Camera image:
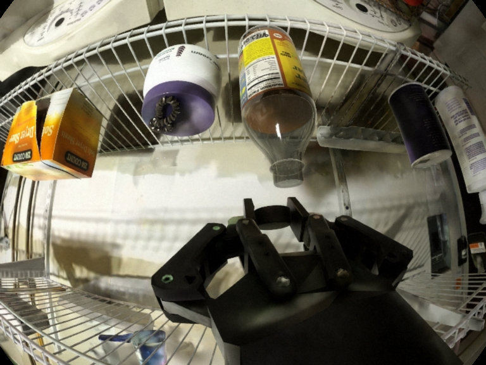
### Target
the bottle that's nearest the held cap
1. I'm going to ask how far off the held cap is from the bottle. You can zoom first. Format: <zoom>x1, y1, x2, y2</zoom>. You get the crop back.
<zoom>220, 160, 320, 260</zoom>
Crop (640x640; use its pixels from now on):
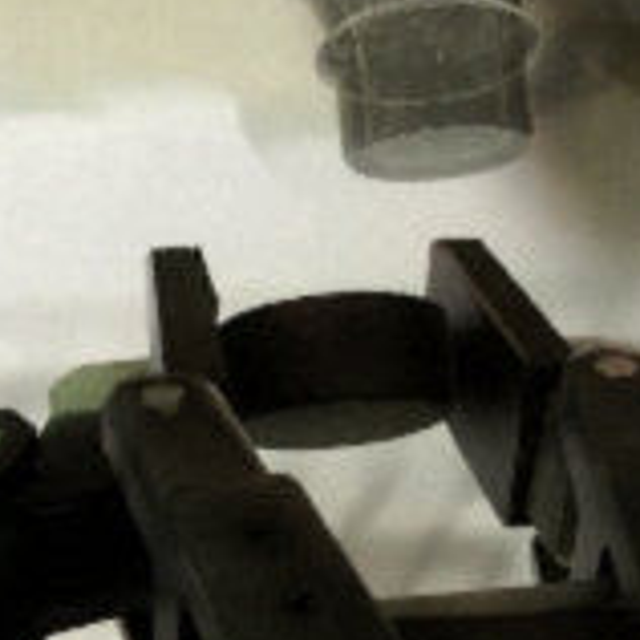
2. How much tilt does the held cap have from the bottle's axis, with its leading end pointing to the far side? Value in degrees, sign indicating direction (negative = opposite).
7
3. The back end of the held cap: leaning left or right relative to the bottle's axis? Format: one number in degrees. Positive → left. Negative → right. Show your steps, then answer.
Leading end at (328, 328)
10 mm back along its center line: (336, 405)
If it were straight, that would be at (333, 407)
The difference has a component of 3.1 px right
At about 8.03 px/mm, that's 3.1 / 8.03 = 0.4 mm
Its back end leans asin(0.4 / 10) = 2° that way, so its leading end points left
Final answer: -2
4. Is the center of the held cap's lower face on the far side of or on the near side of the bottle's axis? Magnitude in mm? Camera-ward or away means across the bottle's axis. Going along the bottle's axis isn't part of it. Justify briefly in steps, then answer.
Leading end at (328, 328), bottle at (439, 156)
Gap along the axis ≈ 19.1 mm
Pushed straight on, it lands at (318, 183)
Its miss has a component of 15.3 px to the far side
Scale that way ≈ 2.21 px/mm
Offset = 15.3 / 2.21 = 6.9 mm
Final answer: Far side, 6.9 mm
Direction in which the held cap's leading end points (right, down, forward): [-0.05, -0.90, 0.43]
